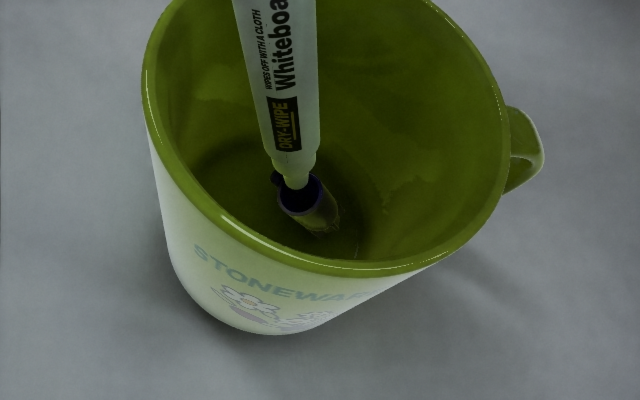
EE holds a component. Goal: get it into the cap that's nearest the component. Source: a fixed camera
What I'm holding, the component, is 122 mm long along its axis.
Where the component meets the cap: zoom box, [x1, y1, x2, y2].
[240, 140, 340, 240]
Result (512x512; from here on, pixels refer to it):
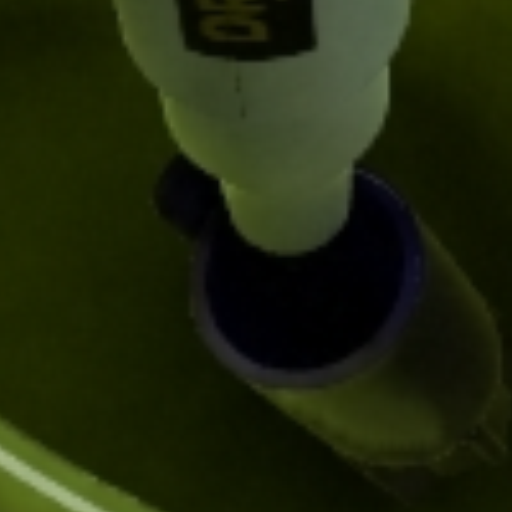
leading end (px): x=297, y=260
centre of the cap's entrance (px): x=303, y=270
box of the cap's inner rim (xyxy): [205, 171, 404, 370]
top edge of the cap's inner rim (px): x=304, y=171
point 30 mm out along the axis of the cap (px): x=126, y=97
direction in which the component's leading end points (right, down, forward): [0.02, 0.46, 0.89]
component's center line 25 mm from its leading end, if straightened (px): x=151, y=117
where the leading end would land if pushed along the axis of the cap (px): x=307, y=270
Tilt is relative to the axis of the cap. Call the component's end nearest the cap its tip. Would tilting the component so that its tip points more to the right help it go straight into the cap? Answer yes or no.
yes
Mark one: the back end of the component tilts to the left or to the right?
right
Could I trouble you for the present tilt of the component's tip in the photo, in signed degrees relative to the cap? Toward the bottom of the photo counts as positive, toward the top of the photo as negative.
+10°
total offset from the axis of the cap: 0 mm
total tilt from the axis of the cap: 17°
